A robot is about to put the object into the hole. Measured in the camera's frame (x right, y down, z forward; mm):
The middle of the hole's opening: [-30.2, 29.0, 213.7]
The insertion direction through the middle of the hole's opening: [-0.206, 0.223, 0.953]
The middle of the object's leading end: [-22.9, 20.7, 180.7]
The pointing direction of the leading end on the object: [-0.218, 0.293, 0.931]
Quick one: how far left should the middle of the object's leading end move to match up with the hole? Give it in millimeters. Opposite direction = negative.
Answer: 0.1

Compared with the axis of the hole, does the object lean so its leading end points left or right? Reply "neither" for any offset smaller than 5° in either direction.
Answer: neither

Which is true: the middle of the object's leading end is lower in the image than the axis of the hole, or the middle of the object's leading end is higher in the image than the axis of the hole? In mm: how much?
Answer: Higher, 0.5 mm

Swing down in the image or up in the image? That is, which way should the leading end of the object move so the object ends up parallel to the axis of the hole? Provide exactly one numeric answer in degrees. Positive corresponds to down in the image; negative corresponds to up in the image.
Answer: -4.2
